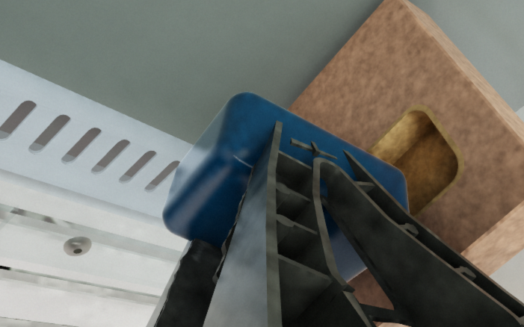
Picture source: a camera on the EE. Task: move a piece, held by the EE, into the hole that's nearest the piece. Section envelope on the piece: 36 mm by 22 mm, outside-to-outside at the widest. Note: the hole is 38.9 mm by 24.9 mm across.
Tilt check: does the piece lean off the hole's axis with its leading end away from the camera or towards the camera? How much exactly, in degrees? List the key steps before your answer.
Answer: If it were straight, the piece would be seen about 40° from end-on
It's seen about 59° from end-on
Its tail end leans 59 - 40 = 19° away from the camera, so its leading end points towards the camera
Answer: 19 degrees towards

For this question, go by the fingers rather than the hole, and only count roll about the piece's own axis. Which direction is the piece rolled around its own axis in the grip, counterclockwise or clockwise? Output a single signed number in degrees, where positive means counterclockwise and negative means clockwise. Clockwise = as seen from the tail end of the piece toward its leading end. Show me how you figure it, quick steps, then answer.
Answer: Across its leading end, its midline runs from [370, 206] to [371, 270]
Square in the fingers, that would run from [366, 210] to [376, 266]
So it's rolled about 11° clockwise
Answer: -11

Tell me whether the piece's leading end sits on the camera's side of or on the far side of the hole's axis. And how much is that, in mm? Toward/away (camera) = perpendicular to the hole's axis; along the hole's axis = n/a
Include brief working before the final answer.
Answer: Leading end at [370, 237], hole at [390, 181]
Gap along the axis ≈ 5.6 mm
Pushed straight in, it lands at [384, 240]
Its miss has a component of 8.9 px towards the camera
Scale that way ≈ 2.95 px/mm
Offset = 8.9 / 2.95 = 3.0 mm
Answer: 3.0 mm to the camera's side

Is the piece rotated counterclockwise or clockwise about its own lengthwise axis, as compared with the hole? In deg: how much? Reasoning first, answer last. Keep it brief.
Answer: Across its leading end, its midline runs from [370, 206] to [371, 270]
Matched to the hole, that would run from [365, 211] to [376, 266]
So it's rolled about 12° clockwise
Answer: 12 degrees clockwise

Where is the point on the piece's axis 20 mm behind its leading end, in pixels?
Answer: [305, 206]

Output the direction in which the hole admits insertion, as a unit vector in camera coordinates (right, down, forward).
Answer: [0.70, 0.32, 0.64]

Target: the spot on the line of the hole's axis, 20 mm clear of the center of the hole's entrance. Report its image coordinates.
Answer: [340, 164]

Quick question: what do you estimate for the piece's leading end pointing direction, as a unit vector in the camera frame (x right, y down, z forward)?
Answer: [0.83, 0.46, 0.32]

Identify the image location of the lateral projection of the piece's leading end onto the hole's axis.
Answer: [377, 177]

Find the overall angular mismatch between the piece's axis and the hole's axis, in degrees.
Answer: 21
